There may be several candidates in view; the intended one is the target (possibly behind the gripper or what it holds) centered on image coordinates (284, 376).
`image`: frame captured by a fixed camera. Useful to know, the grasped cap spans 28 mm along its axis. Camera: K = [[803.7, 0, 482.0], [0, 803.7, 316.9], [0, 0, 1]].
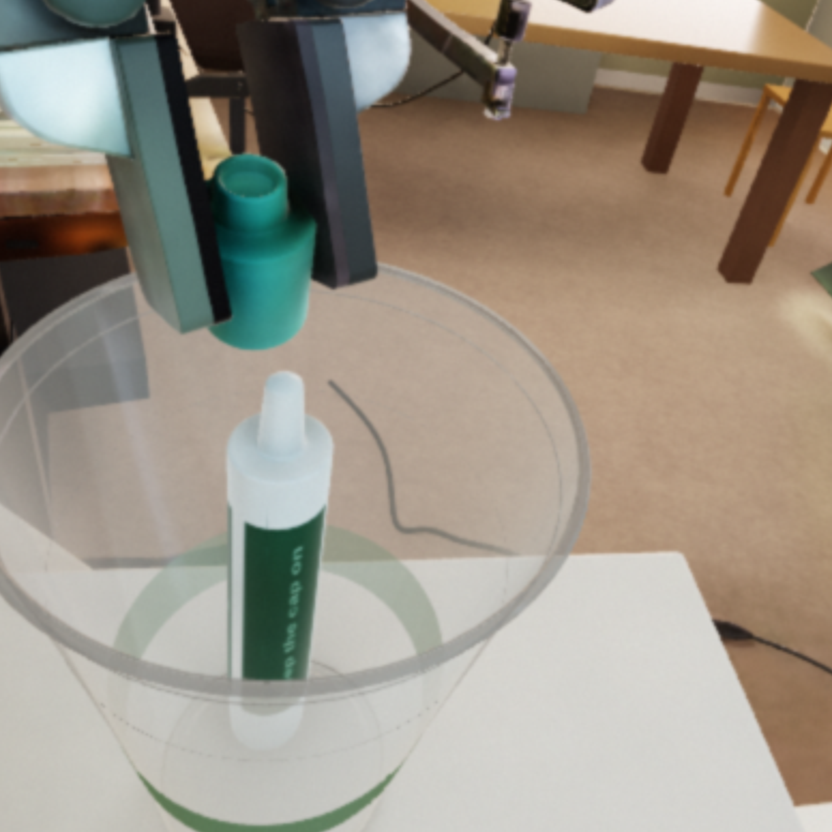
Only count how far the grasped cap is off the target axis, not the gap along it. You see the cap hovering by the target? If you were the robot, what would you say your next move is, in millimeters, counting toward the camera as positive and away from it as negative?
+7.5 mm
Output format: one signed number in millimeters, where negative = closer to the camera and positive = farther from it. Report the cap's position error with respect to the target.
7.5
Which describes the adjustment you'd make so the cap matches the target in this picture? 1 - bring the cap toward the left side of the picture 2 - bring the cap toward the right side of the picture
2
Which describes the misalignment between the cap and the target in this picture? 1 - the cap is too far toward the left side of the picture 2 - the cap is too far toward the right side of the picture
1
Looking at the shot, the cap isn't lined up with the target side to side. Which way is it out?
Left
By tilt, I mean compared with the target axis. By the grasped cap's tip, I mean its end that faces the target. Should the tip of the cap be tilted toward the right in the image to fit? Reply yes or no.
no
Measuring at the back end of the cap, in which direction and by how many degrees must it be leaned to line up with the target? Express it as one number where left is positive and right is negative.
-2°
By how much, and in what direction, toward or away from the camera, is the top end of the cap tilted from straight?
13° toward the camera
